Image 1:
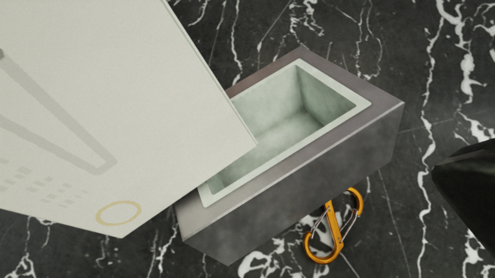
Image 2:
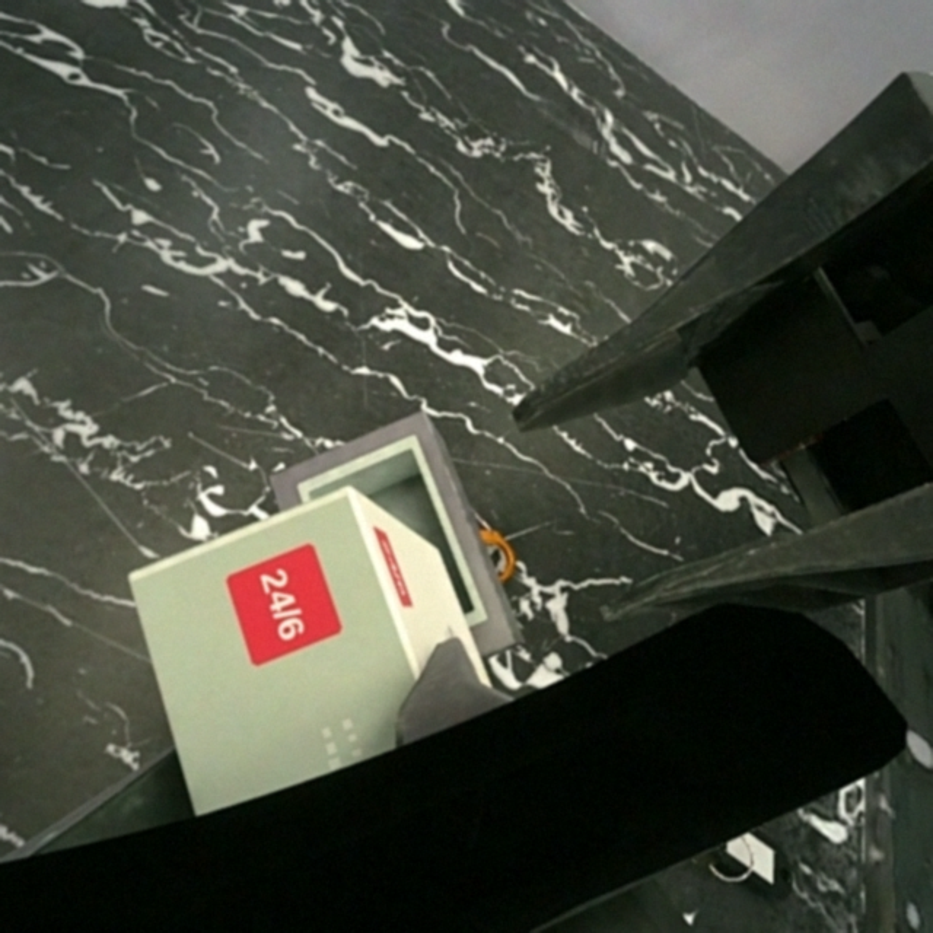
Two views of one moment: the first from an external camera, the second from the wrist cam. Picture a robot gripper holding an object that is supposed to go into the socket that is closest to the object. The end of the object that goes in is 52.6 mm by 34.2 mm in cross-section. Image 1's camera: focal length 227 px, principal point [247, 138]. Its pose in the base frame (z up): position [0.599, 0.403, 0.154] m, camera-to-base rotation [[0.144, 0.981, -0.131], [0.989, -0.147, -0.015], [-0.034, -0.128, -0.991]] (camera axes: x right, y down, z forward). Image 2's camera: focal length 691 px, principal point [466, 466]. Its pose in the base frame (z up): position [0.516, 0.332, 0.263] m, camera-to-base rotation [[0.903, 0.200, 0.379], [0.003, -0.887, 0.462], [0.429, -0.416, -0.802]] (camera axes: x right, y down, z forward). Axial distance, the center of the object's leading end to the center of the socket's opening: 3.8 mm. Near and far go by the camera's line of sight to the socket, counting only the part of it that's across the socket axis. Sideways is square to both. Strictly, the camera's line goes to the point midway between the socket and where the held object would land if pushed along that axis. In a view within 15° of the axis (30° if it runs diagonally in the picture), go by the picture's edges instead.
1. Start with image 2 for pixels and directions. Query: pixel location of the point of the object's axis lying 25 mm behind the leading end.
[402, 660]

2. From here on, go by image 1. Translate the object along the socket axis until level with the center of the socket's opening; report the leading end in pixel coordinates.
[183, 161]

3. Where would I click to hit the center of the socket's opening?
[260, 118]

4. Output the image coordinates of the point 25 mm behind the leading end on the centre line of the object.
[123, 113]

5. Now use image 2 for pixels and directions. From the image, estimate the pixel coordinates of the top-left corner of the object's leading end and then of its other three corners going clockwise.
[331, 590], [437, 547], [504, 719], [392, 765]

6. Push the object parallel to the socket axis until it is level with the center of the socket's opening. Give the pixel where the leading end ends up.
[418, 653]

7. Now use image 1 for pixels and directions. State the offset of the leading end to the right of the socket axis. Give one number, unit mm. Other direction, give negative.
-32.8

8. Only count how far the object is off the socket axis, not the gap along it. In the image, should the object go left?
No

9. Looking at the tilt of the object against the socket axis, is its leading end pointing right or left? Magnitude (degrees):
Right, 5°

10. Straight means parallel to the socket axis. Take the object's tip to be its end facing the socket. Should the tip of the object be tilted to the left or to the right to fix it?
The tip should be tilted to the left.

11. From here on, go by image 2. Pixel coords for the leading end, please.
[415, 653]

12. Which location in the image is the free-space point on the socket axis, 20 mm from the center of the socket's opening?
[369, 538]

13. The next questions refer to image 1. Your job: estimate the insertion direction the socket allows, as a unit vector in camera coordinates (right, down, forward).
[0.32, 0.61, 0.72]

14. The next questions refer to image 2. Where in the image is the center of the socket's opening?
[387, 548]

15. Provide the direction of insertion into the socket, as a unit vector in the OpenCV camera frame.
[0.16, 0.25, 0.95]

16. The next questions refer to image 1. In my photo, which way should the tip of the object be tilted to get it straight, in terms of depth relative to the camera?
Toward the camera

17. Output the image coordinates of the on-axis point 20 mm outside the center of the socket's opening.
[243, 75]

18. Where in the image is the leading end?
[178, 155]
